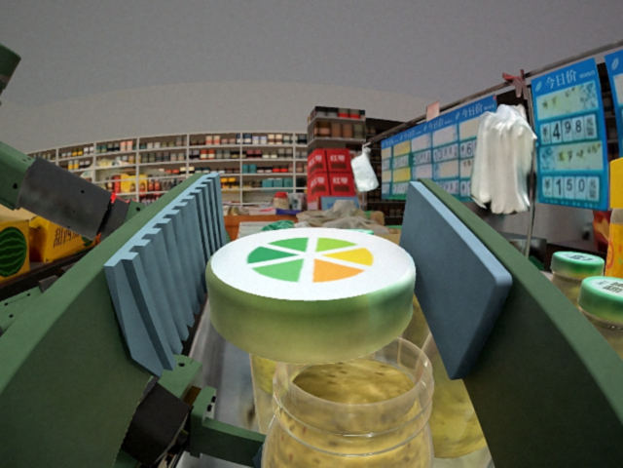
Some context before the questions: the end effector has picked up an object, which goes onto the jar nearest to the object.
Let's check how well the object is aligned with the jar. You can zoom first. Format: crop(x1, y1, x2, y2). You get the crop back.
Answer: crop(140, 98, 510, 468)
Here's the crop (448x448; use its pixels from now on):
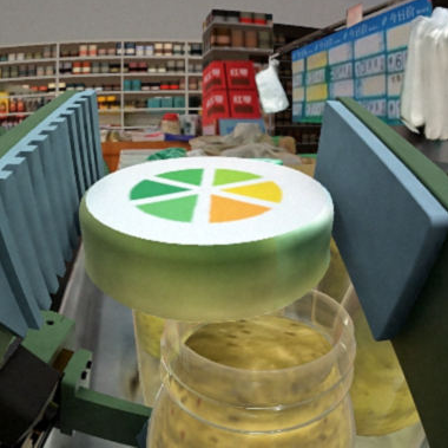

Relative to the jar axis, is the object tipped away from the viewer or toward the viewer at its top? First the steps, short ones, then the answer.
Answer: If it were straight, the object would be seen about 70° from end-on
It's seen about 61° from end-on
Its top leans 70 - 61 = 9° toward the viewer, so its lower end points away from the viewer
Final answer: toward

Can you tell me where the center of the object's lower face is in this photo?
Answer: [206, 244]

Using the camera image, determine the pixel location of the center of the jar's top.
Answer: [260, 317]

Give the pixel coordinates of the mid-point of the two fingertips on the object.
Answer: [207, 143]

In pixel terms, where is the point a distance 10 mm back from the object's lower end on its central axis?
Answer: [206, 201]

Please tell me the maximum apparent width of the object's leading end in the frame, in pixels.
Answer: 245 px

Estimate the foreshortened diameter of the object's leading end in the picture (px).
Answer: 125 px

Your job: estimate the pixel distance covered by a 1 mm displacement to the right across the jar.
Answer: 4.3

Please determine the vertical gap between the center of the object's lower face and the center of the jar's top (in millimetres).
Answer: 18.7 mm

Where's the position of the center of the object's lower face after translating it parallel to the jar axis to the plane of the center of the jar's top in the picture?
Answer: [207, 318]
